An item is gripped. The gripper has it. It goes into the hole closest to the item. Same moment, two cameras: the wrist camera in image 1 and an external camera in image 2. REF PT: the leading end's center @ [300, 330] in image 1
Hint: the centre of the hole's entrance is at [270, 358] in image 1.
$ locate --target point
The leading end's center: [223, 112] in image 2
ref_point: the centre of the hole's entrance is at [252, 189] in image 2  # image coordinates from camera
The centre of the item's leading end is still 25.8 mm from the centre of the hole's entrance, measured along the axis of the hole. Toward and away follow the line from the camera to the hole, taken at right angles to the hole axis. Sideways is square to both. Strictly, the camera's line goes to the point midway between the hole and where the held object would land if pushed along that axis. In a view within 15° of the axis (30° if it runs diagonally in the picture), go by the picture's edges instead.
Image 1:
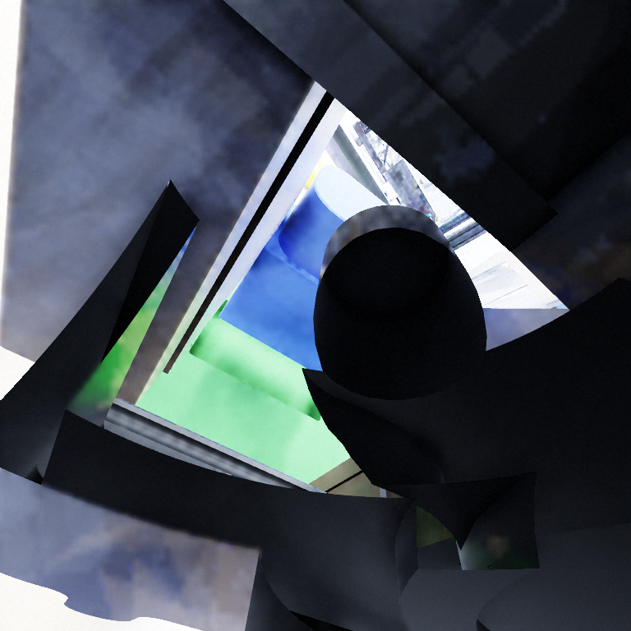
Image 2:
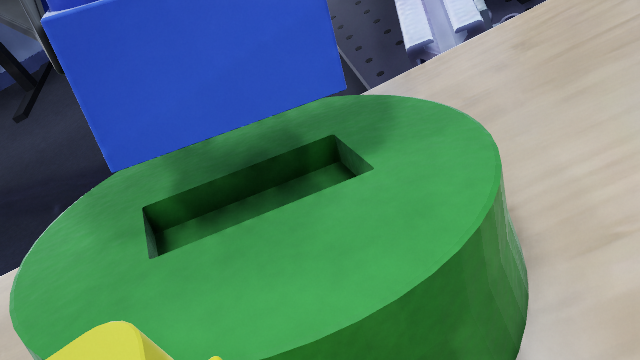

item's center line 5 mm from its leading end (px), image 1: [306, 324]
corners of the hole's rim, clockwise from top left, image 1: [223, 297], [332, 363], [319, 421], [188, 352]
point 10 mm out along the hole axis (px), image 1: [280, 349]
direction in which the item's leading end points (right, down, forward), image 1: [-0.55, 0.53, 0.65]
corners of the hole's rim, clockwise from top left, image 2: [141, 207], [333, 133], [375, 168], [148, 260]
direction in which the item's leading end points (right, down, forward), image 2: [0.24, 0.85, 0.46]
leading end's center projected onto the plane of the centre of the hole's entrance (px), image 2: [251, 192]
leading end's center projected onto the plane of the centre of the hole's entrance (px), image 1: [272, 356]
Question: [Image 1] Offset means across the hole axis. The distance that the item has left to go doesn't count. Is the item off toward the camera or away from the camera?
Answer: away from the camera
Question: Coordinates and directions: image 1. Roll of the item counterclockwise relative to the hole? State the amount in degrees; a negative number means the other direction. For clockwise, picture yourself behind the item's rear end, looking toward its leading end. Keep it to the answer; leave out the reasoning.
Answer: 0
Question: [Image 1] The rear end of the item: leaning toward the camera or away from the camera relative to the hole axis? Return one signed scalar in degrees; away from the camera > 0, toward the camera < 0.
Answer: +1
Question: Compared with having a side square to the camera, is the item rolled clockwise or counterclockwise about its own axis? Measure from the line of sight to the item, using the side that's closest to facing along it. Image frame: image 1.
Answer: counterclockwise
